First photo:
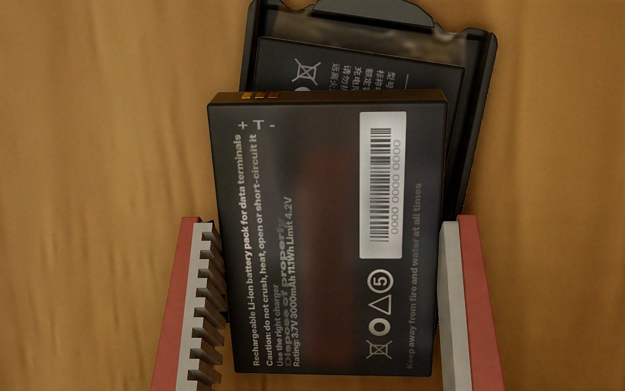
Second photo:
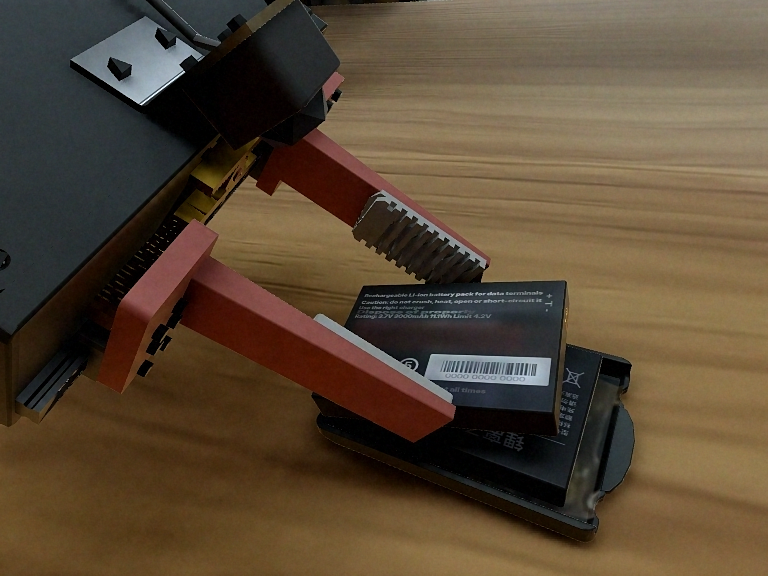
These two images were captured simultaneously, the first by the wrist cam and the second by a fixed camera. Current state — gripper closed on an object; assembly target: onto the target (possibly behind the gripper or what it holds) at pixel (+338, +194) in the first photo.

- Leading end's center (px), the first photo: (330, 232)
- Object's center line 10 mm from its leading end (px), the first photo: (329, 253)
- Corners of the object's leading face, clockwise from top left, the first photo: (216, 91), (442, 87), (427, 351), (241, 348)
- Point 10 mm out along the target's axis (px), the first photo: (337, 205)
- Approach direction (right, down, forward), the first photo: [0.08, -0.24, 0.97]
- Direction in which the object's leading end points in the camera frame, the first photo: [0.07, -0.41, 0.91]
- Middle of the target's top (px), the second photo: (471, 380)
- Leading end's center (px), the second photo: (447, 359)
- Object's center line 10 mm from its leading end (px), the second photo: (440, 337)
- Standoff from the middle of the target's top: 6.4 mm
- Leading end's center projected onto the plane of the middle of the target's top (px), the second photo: (448, 372)
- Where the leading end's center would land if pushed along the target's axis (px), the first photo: (332, 224)

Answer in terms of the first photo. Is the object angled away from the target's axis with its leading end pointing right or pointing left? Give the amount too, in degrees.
2° left

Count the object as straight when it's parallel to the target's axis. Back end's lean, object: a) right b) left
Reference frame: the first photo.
a

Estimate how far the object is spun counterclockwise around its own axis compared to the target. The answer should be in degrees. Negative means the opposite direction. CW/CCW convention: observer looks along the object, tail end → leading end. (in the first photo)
9

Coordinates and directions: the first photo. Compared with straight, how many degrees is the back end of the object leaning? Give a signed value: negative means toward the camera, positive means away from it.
+10°

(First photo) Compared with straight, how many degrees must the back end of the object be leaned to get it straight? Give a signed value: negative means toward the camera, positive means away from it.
-10°

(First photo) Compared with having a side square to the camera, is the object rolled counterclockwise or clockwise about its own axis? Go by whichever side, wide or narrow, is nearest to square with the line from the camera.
Counterclockwise

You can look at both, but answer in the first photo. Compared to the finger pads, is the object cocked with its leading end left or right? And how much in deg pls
0°

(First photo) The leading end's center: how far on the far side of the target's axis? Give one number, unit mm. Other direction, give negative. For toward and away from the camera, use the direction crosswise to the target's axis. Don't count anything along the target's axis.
7.8

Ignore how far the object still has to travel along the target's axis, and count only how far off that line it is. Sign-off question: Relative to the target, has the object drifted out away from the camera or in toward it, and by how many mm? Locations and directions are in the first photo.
Out away from the camera, 7.8 mm

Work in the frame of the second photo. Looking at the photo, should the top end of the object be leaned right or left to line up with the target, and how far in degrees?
Right, 10°

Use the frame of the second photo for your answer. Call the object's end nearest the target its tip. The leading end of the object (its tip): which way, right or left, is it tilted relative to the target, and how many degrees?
Right, 10°
